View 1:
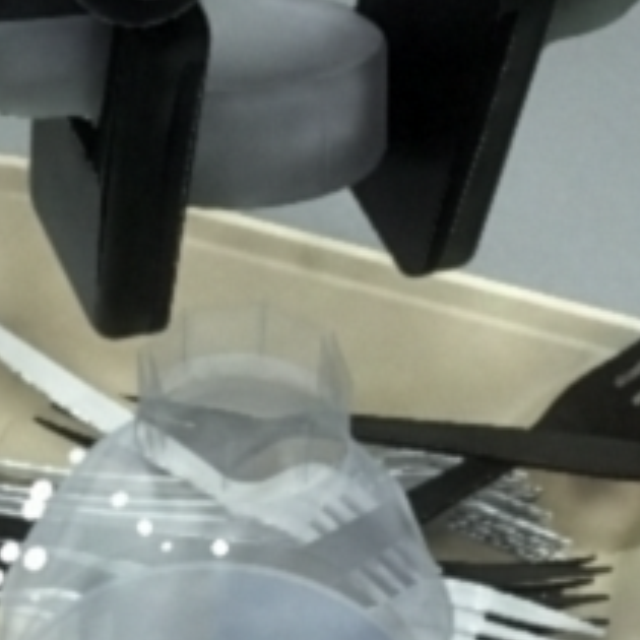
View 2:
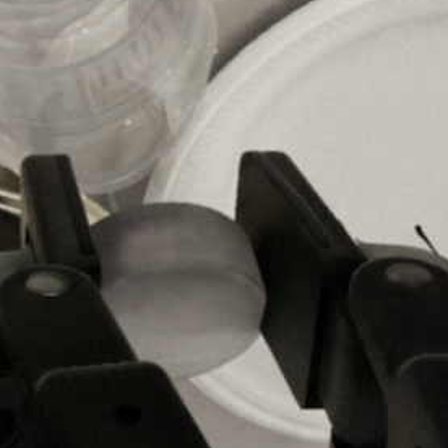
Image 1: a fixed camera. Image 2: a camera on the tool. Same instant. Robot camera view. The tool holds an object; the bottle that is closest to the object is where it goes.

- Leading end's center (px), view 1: [237, 153]
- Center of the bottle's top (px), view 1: [248, 366]
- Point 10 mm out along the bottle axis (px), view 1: [253, 296]
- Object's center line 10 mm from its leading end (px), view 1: [232, 53]
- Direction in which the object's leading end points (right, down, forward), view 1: [0.00, 0.80, 0.60]
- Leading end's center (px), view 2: [152, 264]
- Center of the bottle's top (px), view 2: [107, 161]
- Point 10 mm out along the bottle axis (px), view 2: [117, 194]
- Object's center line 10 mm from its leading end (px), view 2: [165, 318]
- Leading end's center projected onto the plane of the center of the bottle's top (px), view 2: [120, 165]
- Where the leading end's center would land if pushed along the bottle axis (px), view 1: [224, 366]
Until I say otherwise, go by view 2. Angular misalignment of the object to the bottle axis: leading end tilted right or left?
Right
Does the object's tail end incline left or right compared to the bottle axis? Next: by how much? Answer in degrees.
4° left
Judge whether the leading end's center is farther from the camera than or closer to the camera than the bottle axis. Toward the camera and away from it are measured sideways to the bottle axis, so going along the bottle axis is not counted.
Farther
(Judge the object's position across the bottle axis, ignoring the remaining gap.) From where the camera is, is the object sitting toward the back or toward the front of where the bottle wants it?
back
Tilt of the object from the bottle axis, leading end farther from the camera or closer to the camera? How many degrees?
13° closer
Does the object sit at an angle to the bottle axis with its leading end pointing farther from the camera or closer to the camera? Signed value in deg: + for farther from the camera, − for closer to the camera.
-13
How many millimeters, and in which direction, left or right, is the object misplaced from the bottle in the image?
2 mm, right
